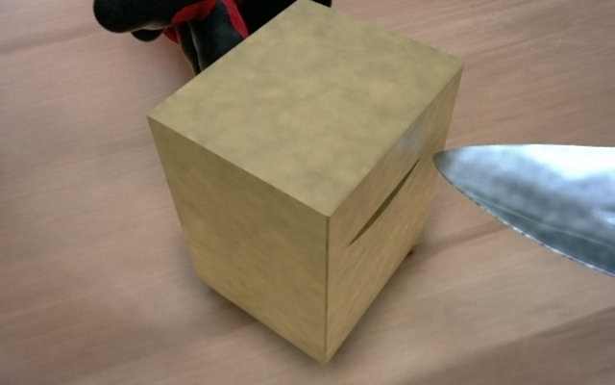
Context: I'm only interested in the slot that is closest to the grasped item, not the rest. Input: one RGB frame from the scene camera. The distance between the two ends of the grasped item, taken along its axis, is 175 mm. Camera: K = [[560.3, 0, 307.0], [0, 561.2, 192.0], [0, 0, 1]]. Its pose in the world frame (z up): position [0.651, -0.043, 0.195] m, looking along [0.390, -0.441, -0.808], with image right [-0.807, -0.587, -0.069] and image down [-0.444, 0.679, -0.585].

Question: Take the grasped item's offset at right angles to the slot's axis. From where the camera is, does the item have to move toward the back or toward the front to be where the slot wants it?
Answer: front
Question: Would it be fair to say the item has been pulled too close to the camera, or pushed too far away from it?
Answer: pushed
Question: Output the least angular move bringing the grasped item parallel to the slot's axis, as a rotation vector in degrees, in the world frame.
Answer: [0, -7, -4]
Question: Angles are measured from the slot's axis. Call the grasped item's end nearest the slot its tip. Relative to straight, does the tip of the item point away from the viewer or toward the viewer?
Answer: away
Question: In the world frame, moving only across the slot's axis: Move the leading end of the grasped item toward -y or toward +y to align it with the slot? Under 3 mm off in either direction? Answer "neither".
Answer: +y
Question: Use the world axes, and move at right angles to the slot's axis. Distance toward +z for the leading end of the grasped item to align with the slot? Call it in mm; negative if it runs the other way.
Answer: -1.7
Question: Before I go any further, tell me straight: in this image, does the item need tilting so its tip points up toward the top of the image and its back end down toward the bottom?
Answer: Yes
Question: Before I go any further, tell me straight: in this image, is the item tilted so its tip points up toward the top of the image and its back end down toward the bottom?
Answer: No
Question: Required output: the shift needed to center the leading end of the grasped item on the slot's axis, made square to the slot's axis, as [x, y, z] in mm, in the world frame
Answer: [0.0, 22.0, -1.7]
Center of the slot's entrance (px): (385, 204)
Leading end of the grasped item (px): (432, 155)
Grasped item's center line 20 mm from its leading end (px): (498, 176)
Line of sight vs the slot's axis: 75 degrees
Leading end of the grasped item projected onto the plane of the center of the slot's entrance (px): (423, 151)
